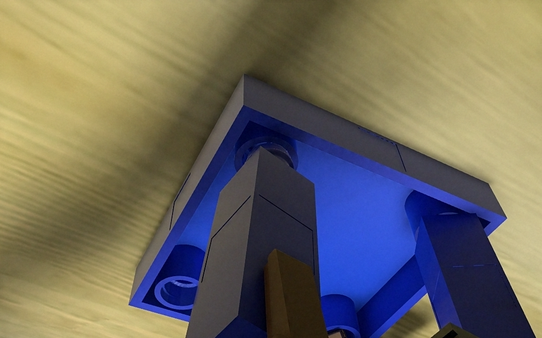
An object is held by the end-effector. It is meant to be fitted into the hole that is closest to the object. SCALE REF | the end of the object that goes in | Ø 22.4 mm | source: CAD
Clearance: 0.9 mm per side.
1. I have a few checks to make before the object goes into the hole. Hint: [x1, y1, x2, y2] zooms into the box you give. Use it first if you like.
[70, 48, 360, 338]
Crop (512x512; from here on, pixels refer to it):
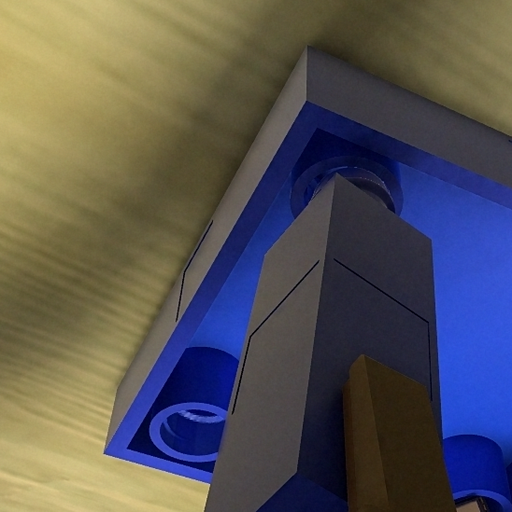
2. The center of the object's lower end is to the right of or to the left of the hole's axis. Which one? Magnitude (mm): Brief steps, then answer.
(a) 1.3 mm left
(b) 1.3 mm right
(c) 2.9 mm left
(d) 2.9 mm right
Leading end at [351, 199], hole at [346, 202]
Gap along the axis ≈ 6.1 mm
Pushed straight in, it lands at [350, 185]
Its miss has a component of 4.8 px to the right
Scale that way ≈ 3.62 px/mm
Offset = 4.8 / 3.62 = 1.3 mm
=> b
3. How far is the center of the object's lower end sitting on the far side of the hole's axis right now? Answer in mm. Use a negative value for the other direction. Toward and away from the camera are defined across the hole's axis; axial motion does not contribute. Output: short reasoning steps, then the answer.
Leading end at [351, 199], hole at [346, 202]
Gap along the axis ≈ 6.1 mm
Pushed straight in, it lands at [350, 185]
Its miss has a component of 16.5 px nearer to the camera
Scale that way ≈ 2.88 px/mm
Offset = 16.5 / 2.88 = 5.7 mm
=> -5.7
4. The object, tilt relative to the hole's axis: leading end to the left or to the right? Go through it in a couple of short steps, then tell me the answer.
Leading end at [351, 199]
50 mm back along its center line: [341, 304]
If it were straight, that would be at [357, 331]
The difference has a component of 15.0 px to the left
At about 4.43 px/mm, that's 15.0 / 4.43 = 3.4 mm
Its tail end leans asin(3.4 / 50) = 4° that way, so its leading end points to the right
=> right
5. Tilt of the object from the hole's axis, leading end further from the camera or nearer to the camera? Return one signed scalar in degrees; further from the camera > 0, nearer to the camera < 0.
9
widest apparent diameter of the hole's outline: 88 px
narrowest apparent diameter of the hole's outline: 69 px
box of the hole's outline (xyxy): [303, 166, 390, 236]
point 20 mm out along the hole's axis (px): [348, 248]
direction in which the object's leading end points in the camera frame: [0.04, -0.49, 0.87]
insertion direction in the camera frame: [-0.03, -0.62, 0.79]
